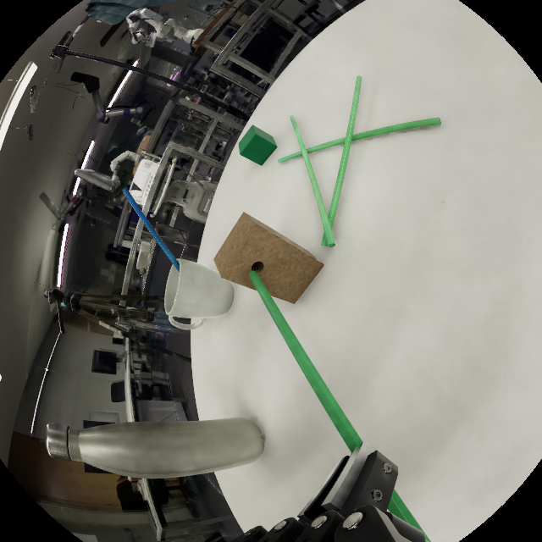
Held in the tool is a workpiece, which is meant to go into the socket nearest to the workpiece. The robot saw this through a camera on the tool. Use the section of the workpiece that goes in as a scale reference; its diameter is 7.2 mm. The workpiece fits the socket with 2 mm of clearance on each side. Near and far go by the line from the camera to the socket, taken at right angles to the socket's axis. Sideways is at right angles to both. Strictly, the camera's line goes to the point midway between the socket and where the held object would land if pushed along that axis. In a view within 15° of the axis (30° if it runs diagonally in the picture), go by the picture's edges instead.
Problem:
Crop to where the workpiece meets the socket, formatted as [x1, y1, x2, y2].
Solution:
[210, 210, 310, 310]
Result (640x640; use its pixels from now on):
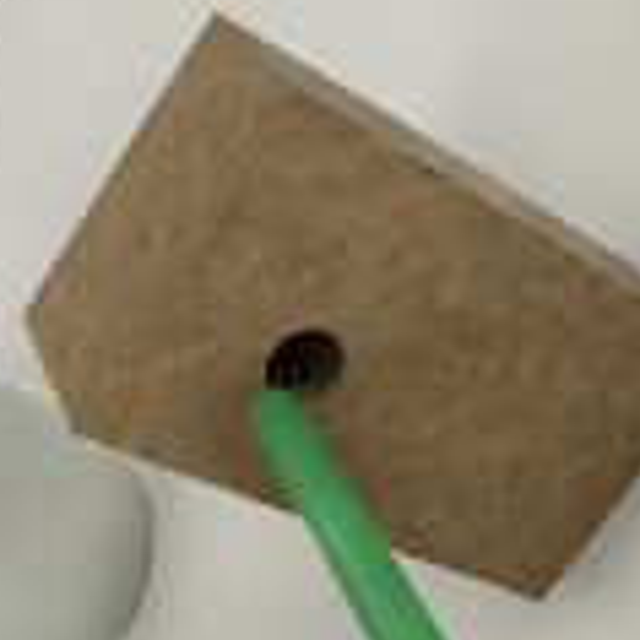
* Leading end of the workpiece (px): [274, 411]
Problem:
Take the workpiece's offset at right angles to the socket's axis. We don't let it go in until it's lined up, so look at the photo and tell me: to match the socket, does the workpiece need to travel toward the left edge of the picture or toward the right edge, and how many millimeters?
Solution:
Toward the right edge, 6.8 mm
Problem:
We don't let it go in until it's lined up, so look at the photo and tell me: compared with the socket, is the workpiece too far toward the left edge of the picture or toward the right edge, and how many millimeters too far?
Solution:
Toward the left edge, 6.8 mm
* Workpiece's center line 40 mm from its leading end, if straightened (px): [401, 600]
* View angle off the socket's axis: 39°
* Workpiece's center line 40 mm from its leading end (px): [384, 600]
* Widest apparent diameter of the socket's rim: 86 px
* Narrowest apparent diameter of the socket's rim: 67 px
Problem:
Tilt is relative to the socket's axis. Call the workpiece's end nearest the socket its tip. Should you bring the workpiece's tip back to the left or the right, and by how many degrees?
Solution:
The left, 2°
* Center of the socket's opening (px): [305, 365]
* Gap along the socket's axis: 1.0 mm
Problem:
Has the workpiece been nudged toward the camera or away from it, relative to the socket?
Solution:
Away from it
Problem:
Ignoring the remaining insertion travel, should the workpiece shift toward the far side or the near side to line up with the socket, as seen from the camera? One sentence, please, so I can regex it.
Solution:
It should shift toward the near side.
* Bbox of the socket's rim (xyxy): [264, 328, 345, 402]
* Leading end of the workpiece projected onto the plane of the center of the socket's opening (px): [272, 407]
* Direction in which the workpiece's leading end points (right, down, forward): [-0.37, -0.52, 0.78]
